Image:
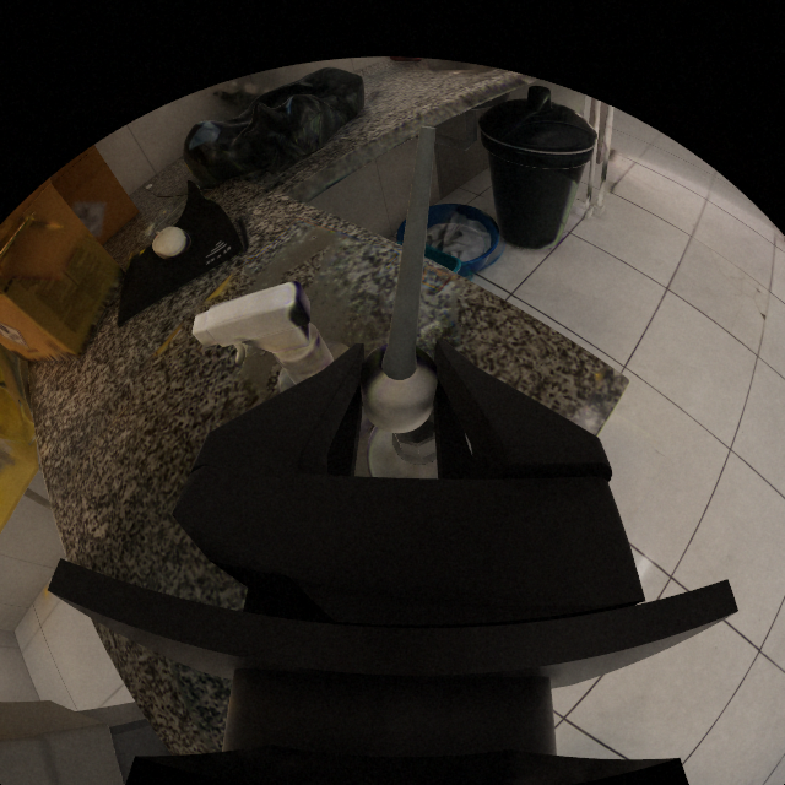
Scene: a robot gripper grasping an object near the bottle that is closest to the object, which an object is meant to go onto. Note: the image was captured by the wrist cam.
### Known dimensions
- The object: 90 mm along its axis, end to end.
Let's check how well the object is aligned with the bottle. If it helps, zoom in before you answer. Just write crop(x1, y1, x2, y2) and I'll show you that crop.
crop(290, 220, 530, 460)
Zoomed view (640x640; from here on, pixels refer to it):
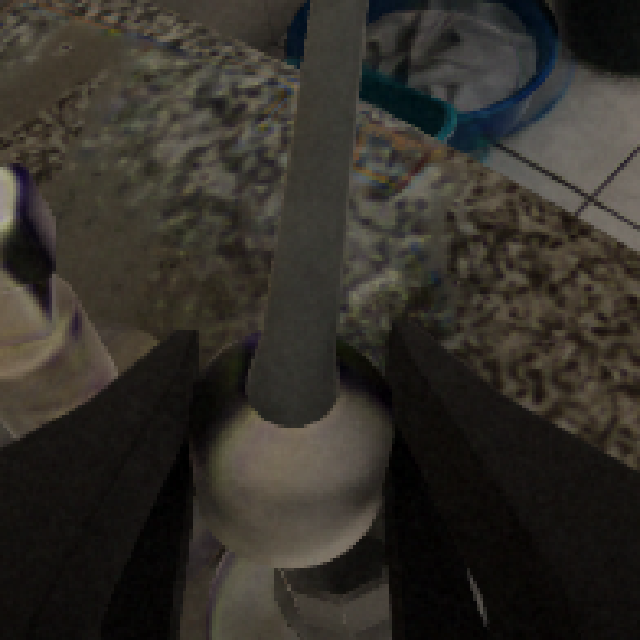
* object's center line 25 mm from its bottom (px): x=293, y=379
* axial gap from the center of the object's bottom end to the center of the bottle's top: 16.9 mm
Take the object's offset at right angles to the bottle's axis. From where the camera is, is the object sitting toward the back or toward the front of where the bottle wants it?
back
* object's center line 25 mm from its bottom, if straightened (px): x=254, y=384
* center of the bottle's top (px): x=337, y=541
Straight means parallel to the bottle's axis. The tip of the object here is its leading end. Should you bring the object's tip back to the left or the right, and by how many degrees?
The right, 10°
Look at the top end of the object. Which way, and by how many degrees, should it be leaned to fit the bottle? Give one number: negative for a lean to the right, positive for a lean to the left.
+10°
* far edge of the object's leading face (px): x=265, y=406
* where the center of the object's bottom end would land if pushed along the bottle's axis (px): x=304, y=533
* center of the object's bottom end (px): x=288, y=483
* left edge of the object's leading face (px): x=196, y=503
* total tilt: 10°
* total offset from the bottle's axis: 5.1 mm
